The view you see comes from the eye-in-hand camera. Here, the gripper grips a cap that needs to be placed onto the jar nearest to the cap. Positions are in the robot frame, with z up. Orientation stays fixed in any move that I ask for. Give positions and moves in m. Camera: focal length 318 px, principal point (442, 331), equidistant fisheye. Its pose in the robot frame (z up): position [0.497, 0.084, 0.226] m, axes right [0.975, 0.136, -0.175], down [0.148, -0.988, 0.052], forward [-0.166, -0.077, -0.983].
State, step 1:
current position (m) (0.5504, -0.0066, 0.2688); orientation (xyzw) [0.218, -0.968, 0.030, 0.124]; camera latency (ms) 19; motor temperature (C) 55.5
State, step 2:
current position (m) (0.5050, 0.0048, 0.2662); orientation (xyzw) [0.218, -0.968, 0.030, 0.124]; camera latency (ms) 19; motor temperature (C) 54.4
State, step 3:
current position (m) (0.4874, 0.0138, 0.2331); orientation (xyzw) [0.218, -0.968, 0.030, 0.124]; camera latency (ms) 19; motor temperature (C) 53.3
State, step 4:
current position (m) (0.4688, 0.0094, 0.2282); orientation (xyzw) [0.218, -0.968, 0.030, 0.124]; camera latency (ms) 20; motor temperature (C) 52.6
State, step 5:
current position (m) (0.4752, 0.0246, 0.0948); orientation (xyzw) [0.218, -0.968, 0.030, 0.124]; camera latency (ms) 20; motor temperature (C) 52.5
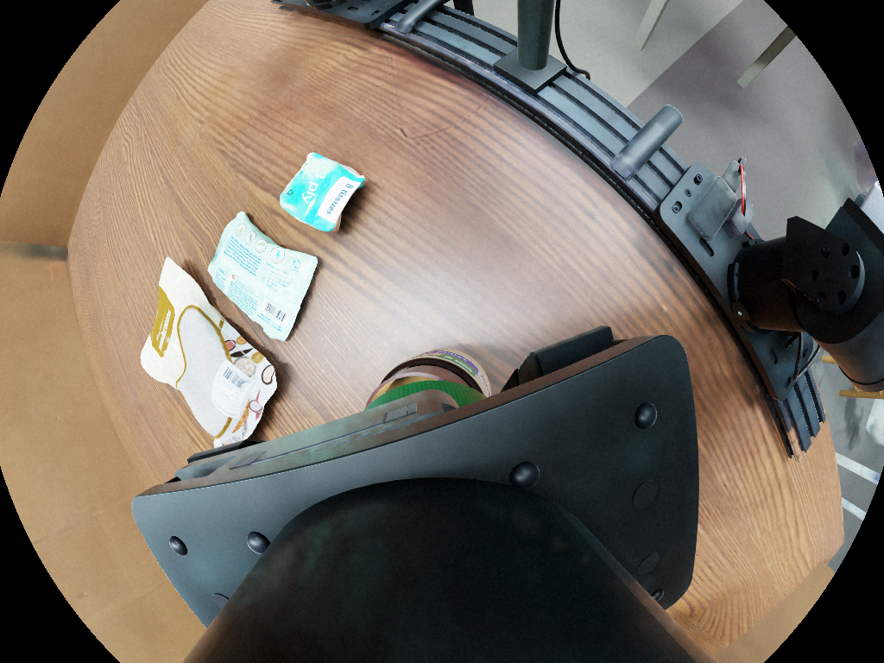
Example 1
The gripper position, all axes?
(0.4752, 0.0246, 0.0948)
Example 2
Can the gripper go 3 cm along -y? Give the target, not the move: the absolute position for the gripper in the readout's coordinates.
(0.4752, -0.0054, 0.0948)
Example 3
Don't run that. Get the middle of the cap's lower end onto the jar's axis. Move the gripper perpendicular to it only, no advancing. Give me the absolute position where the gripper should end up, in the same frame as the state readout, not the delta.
(0.4644, 0.0240, 0.0948)
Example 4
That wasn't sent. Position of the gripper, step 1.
(0.5504, -0.0066, 0.2688)
